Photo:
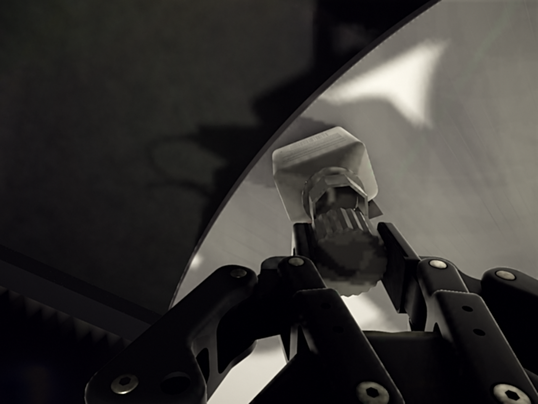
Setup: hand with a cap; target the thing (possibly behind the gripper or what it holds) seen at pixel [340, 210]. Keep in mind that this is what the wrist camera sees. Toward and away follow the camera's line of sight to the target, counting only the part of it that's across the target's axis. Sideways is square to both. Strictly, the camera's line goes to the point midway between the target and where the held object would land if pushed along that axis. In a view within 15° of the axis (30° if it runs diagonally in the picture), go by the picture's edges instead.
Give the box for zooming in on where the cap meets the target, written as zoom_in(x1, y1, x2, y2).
zoom_in(280, 150, 430, 300)
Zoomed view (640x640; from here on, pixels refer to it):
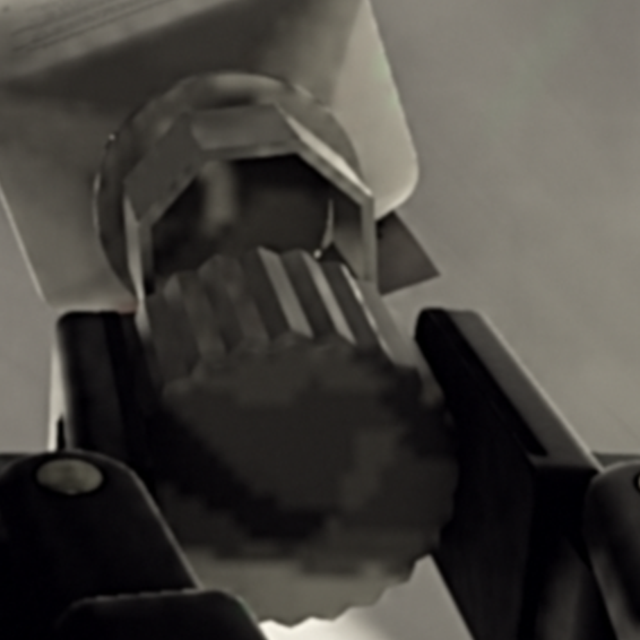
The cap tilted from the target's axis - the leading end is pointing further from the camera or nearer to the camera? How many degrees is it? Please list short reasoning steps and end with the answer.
Leading end at (257, 392)
10 mm back along its center line: (275, 441)
If it were straight, that would be at (275, 435)
The difference has a component of 5.7 px further from the camera
At about 9.18 px/mm, that's 5.7 / 9.18 = 0.6 mm
Its back end leans asin(0.6 / 10) = 3° that way, so its leading end points nearer to the camera
So: 3 degrees nearer
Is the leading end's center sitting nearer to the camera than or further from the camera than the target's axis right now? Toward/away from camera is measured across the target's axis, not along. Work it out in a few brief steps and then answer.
Leading end at (257, 392), target at (258, 258)
Gap along the axis ≈ 12.3 mm
Pushed straight on, it lands at (237, 346)
Its miss has a component of 71.9 px further from the camera
Scale that way ≈ 8.4 px/mm
Offset = 71.9 / 8.4 = 8.6 mm
So: further
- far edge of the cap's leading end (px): (317, 514)
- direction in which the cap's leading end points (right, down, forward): [0.00, -0.38, 0.92]
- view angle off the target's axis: 22 degrees
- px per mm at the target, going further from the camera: 8.5
